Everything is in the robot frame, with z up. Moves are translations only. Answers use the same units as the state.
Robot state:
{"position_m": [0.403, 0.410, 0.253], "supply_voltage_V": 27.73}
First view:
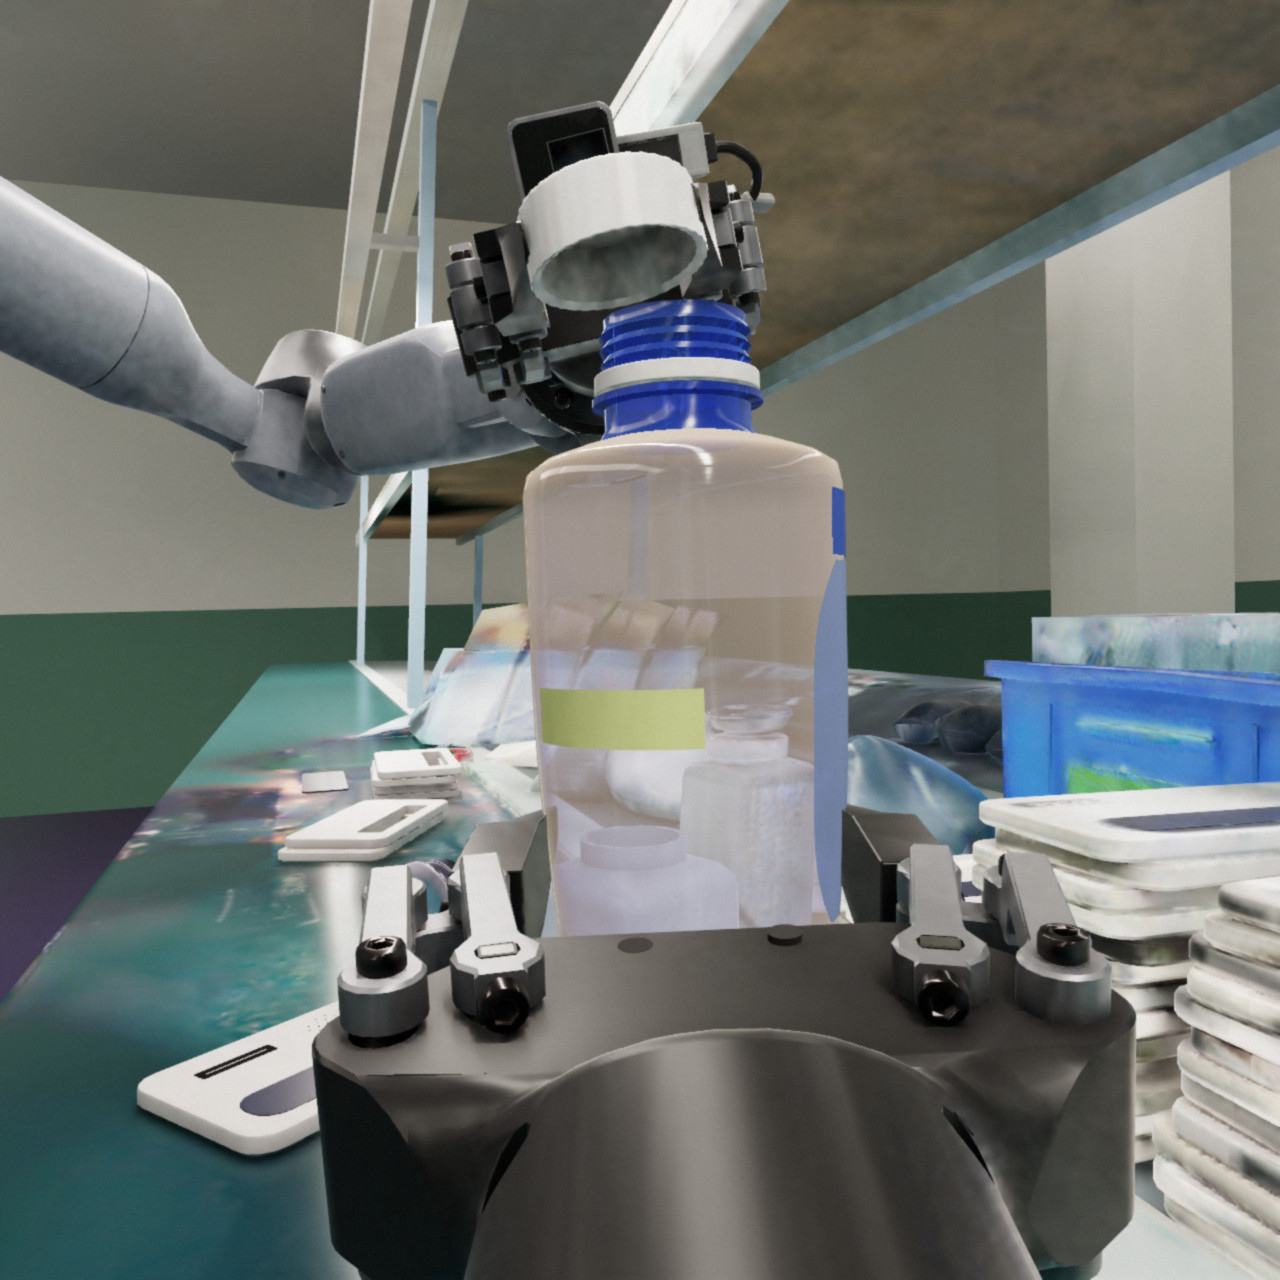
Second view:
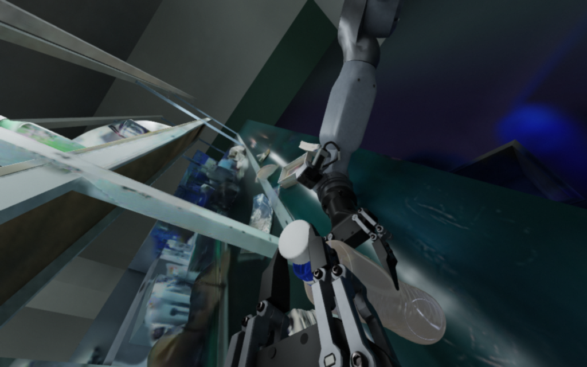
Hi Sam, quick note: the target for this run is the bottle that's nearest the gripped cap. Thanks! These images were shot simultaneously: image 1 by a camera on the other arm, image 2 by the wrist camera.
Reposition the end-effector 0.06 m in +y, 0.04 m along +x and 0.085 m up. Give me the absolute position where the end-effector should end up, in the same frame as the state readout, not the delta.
[0.443, 0.470, 0.338]

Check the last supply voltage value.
27.73 V
